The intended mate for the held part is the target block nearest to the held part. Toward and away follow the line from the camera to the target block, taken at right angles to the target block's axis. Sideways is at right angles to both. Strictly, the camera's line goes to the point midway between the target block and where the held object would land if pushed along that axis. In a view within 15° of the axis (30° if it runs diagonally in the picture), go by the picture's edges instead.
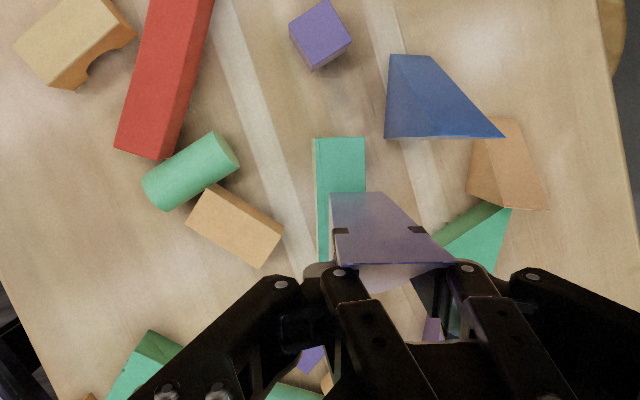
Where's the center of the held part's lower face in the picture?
[354, 243]
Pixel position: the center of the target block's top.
[342, 238]
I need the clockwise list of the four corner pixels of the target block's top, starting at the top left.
[314, 137], [365, 135], [367, 330], [320, 332]
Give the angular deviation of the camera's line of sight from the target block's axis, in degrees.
16
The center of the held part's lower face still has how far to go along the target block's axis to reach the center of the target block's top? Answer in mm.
Can't tell exactly at this size: probably 0 to 22 mm. A closer look would settle it.
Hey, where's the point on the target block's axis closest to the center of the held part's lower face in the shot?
[344, 244]
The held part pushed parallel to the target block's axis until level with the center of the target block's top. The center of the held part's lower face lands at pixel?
[351, 237]
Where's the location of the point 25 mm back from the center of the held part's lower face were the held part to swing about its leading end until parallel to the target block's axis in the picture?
[360, 253]
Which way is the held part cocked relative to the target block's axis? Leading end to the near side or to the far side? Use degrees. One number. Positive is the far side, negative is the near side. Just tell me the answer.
0
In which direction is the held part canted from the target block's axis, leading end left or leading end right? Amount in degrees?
1° right
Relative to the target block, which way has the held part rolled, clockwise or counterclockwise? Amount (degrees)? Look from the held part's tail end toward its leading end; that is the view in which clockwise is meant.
1° clockwise
